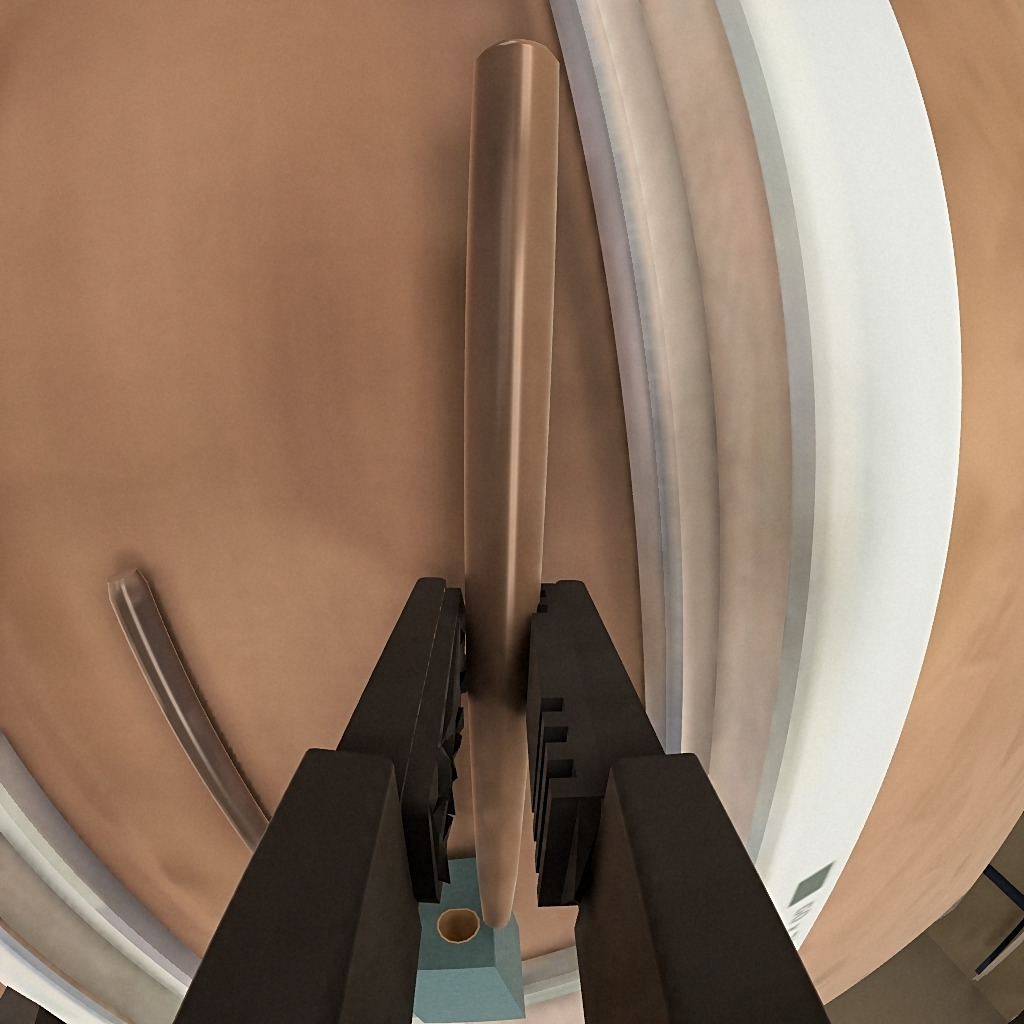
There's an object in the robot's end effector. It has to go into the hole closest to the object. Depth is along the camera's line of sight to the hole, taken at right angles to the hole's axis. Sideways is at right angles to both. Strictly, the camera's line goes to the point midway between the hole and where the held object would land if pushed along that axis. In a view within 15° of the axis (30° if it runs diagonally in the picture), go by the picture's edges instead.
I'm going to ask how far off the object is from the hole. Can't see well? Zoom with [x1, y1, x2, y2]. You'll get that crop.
[360, 790, 590, 1020]
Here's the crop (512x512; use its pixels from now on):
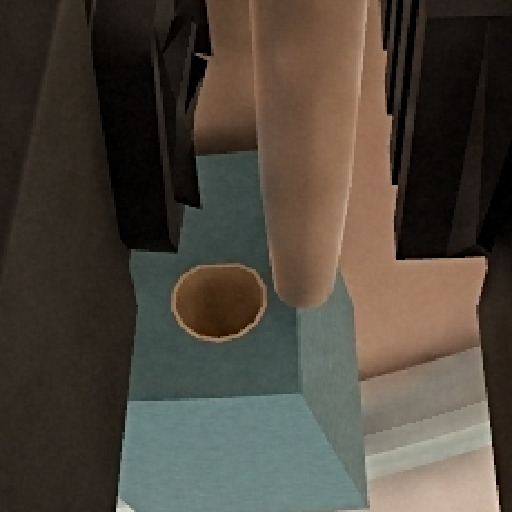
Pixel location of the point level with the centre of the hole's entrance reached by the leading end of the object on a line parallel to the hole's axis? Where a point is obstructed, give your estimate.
x=309, y=302
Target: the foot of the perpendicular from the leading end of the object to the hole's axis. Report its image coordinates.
x=210, y=287
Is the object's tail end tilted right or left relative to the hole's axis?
right
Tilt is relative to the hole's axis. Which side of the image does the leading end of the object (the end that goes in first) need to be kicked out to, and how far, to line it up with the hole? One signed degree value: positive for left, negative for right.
-10°
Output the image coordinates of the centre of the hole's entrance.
x=217, y=300
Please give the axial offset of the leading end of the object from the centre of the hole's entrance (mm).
3.0
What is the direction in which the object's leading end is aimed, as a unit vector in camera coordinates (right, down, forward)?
[-0.03, 0.95, 0.32]
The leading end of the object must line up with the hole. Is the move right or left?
left
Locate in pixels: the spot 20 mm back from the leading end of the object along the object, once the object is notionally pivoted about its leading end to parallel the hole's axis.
x=259, y=189
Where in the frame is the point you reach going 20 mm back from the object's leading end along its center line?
x=305, y=186
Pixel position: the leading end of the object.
x=303, y=289
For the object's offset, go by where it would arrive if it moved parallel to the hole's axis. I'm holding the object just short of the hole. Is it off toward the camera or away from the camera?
It's off toward the camera.
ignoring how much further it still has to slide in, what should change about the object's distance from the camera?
make it farther
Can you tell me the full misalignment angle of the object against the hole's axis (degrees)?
11
